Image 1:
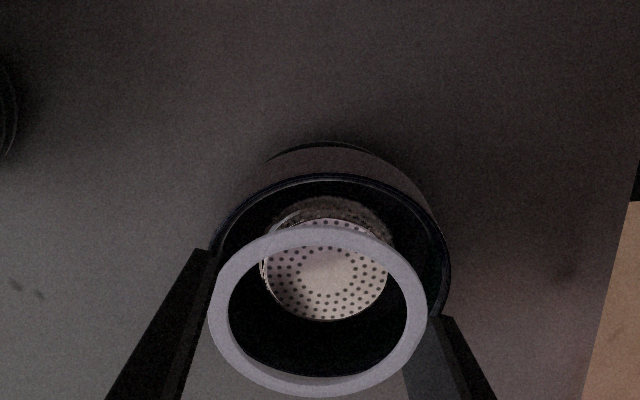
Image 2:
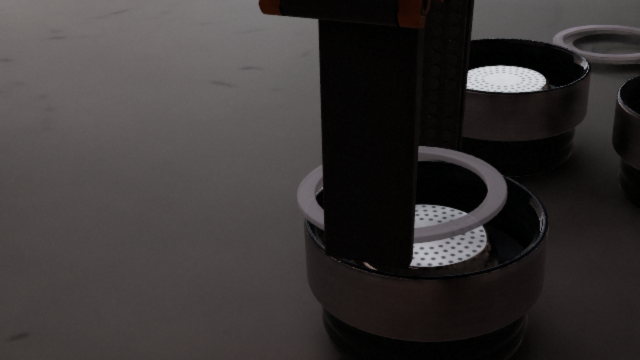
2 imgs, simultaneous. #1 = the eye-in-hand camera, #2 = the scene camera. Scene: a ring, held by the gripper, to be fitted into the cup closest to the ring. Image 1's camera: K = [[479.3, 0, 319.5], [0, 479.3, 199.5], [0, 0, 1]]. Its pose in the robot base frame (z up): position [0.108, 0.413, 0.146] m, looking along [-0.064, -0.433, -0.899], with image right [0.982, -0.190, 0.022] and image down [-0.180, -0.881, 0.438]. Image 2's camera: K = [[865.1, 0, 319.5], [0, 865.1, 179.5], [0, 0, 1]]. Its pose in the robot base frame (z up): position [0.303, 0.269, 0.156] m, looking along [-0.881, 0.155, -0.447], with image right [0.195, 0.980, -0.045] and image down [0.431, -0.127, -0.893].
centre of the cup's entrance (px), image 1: (327, 286)
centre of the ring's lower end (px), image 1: (317, 317)
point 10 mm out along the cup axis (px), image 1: (329, 310)
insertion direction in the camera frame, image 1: [-0.02, -0.44, 0.90]
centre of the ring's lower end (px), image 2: (400, 193)
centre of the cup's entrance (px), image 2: (424, 212)
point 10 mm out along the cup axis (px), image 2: (424, 180)
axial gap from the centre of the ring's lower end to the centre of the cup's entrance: 4.9 mm
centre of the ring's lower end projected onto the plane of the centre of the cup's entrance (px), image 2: (400, 208)
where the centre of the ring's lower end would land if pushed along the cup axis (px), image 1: (317, 305)

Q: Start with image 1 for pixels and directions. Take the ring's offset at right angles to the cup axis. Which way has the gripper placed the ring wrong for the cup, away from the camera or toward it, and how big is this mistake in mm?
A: Away from the camera, 6.2 mm.

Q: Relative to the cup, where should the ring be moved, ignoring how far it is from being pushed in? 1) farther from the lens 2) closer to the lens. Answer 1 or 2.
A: 2

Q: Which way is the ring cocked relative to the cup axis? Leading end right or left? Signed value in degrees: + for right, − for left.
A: 1

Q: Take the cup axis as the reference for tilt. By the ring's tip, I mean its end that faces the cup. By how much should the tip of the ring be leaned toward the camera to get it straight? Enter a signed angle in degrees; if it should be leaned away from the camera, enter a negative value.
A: -2°

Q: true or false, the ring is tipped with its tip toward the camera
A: true
